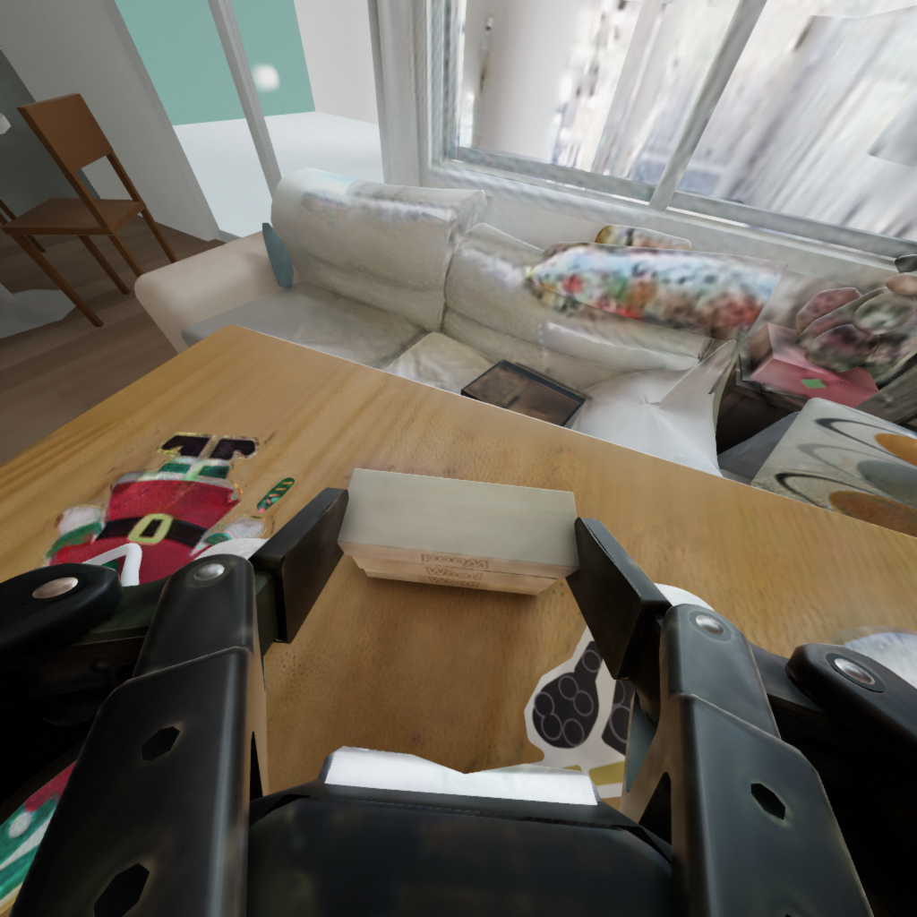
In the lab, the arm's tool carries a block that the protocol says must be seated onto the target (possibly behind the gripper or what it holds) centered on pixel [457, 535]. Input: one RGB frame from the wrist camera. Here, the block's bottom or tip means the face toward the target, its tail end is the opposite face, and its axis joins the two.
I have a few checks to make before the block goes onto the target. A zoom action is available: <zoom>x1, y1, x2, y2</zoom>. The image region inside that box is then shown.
<zoom>270, 270, 710, 710</zoom>
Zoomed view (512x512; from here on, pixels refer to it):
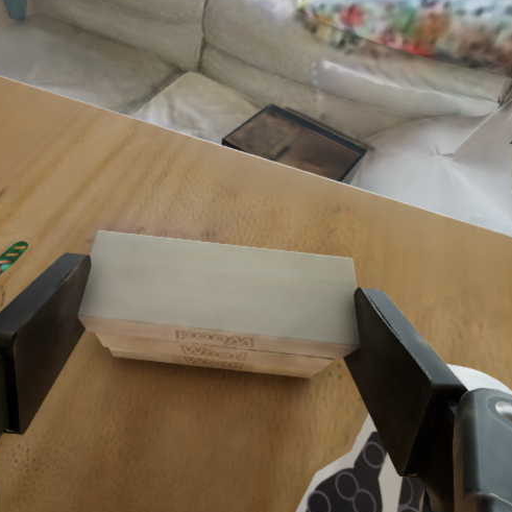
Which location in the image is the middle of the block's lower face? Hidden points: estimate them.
(218, 303)
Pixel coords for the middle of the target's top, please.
(218, 309)
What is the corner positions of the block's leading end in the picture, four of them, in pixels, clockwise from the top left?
(106, 252), (336, 278), (344, 359), (83, 331)
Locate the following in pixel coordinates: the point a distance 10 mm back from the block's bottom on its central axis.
(220, 290)
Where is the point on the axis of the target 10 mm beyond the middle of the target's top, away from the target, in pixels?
(220, 296)
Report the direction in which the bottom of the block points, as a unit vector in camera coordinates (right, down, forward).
[-0.07, 0.54, 0.84]
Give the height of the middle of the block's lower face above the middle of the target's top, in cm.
1.00
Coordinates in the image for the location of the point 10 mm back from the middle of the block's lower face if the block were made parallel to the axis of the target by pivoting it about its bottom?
(221, 288)
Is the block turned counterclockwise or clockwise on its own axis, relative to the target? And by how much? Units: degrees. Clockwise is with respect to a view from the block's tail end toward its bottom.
0.5 degrees counterclockwise
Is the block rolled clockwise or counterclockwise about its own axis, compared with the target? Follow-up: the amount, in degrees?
0.5 degrees counterclockwise
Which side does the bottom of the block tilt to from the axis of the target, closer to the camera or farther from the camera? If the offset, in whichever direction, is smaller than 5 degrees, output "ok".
ok
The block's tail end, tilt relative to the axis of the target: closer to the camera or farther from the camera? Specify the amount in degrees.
3.7 degrees closer
